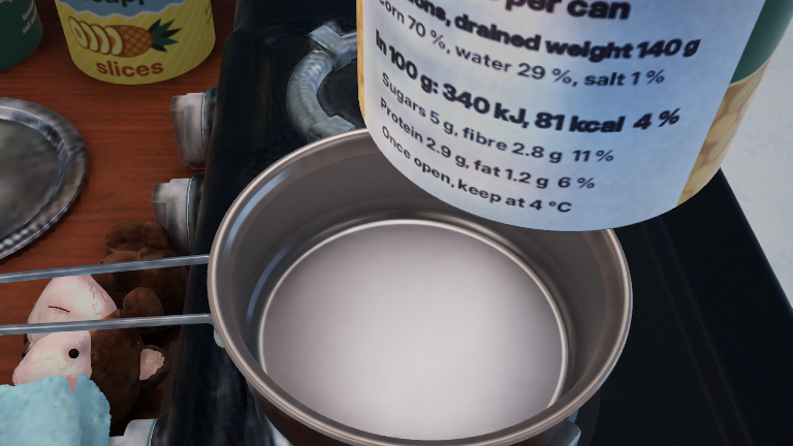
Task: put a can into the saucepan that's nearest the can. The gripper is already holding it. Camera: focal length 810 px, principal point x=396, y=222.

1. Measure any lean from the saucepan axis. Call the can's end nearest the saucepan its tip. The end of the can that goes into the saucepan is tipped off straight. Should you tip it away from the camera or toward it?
toward
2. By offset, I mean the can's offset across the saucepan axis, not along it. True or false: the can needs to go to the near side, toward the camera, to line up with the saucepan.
False
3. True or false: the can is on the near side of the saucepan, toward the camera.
True
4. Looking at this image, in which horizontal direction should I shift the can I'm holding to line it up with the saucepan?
To the left.
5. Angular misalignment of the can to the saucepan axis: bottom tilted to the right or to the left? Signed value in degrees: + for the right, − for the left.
0.8
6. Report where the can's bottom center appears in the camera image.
x=542, y=91
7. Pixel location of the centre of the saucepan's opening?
x=421, y=262
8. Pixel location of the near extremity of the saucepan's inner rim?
x=386, y=437
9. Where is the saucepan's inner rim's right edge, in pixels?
x=620, y=294
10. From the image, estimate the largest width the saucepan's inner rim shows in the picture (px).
395
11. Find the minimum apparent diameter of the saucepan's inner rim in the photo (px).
302
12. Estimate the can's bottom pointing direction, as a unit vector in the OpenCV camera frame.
[-0.01, 0.63, 0.78]
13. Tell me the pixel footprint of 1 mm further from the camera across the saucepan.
3.3
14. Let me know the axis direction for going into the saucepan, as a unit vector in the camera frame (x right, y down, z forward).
[-0.04, 0.69, 0.72]
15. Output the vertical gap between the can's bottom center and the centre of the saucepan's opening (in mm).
54
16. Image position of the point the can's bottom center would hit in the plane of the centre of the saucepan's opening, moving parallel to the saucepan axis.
x=501, y=281
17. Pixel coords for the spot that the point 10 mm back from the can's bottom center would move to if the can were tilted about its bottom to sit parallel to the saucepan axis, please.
x=552, y=43
